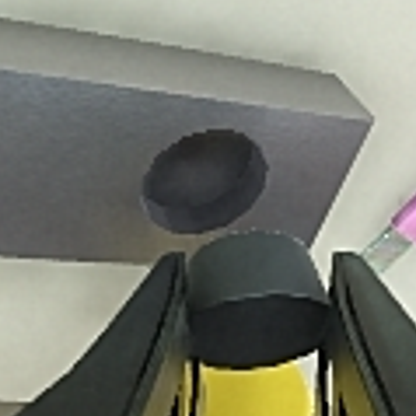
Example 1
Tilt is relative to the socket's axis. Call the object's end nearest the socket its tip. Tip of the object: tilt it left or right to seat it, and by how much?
Left by 16°
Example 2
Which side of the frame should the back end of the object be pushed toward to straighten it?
Right
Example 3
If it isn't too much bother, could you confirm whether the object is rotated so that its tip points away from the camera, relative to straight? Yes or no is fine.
No
